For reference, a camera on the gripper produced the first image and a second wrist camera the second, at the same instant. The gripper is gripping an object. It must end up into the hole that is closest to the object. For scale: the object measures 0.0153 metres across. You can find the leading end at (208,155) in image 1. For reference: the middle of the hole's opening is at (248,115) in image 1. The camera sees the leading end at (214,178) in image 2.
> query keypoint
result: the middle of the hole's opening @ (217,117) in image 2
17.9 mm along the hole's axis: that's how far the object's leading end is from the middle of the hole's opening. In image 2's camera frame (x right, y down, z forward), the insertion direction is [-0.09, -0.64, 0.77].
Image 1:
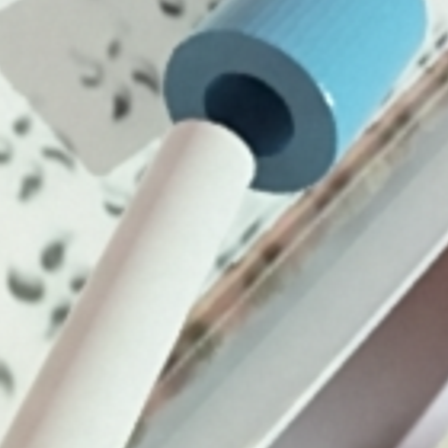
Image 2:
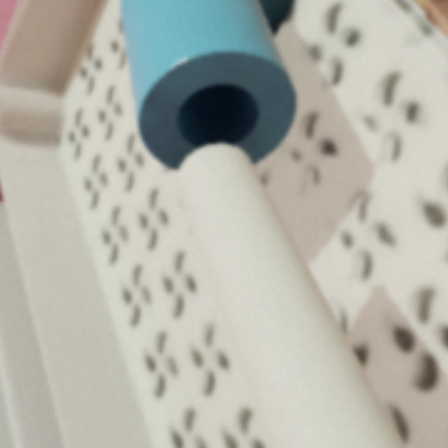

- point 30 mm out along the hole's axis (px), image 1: (166,210)
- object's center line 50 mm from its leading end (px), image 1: (88,393)
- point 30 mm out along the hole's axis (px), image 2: (246,220)
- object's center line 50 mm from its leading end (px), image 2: (301,371)
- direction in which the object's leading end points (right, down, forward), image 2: [-0.15, -0.49, 0.86]
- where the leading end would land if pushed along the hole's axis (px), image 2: (200,120)
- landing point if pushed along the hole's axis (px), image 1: (255,101)

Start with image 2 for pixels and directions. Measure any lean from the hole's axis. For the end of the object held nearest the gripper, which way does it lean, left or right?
right

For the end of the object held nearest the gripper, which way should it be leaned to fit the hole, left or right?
left

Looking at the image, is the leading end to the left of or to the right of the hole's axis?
left

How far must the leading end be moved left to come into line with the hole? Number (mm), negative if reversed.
-3.6

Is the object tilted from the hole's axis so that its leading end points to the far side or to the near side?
far side

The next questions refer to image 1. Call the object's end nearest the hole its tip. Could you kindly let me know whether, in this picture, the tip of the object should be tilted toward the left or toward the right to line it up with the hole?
The tip should be tilted toward the right.

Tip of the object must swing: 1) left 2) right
2
